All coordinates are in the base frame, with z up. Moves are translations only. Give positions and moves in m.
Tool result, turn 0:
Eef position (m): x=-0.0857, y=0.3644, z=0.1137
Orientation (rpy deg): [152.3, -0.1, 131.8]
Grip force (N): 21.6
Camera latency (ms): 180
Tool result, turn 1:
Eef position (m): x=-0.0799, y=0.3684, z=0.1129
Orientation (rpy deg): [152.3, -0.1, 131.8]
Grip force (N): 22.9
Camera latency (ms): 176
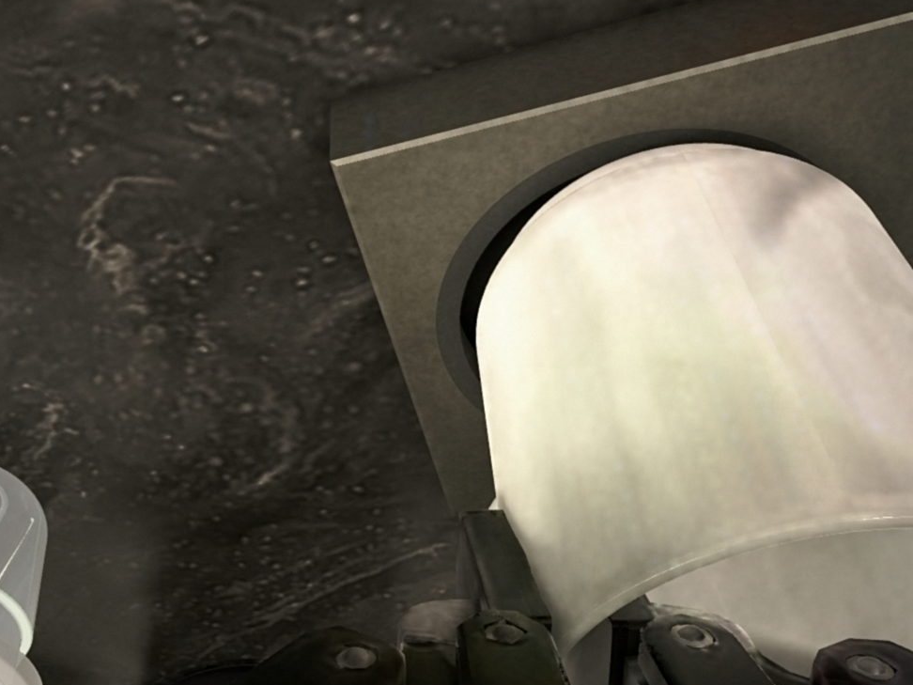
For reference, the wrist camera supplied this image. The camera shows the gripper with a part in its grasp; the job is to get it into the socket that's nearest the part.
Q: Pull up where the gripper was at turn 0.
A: x=-0.0857, y=0.3644, z=0.1137

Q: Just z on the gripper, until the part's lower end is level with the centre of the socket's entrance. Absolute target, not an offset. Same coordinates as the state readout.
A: x=-0.0799, y=0.3684, z=0.1099

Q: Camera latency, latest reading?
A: 176 ms
